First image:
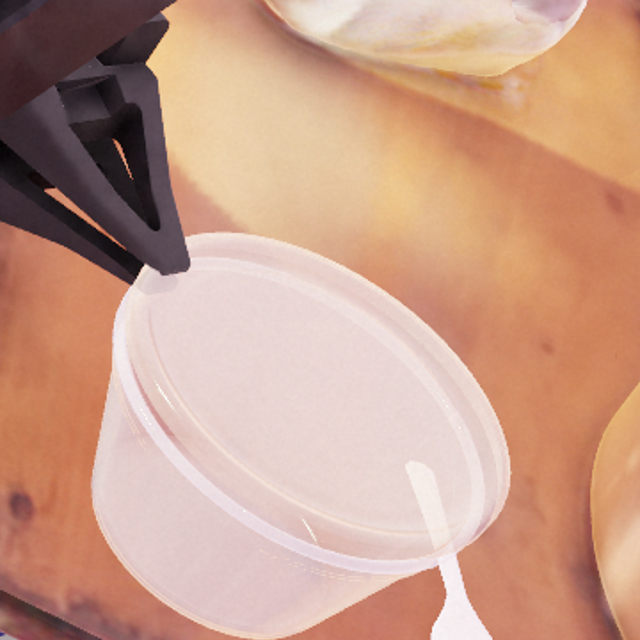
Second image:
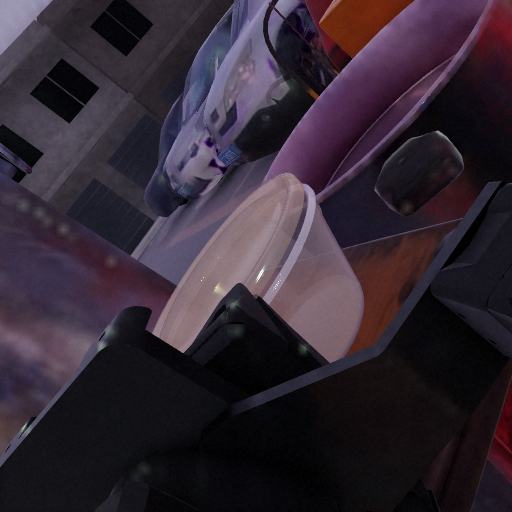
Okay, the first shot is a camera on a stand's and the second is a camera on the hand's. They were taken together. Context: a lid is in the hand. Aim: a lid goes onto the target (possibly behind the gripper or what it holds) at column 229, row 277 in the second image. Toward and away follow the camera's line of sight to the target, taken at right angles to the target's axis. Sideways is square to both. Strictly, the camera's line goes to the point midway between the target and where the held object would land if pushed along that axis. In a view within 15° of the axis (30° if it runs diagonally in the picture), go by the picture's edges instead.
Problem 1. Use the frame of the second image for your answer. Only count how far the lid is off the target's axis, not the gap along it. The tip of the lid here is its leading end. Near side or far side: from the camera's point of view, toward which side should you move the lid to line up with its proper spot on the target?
Near side

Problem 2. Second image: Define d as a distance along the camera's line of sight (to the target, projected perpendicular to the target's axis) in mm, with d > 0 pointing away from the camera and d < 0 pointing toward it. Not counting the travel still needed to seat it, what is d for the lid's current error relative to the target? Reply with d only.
1.1

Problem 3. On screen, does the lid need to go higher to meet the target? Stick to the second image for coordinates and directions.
Yes

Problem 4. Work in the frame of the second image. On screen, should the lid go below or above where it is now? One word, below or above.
above

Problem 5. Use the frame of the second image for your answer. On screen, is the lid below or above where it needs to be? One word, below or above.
below
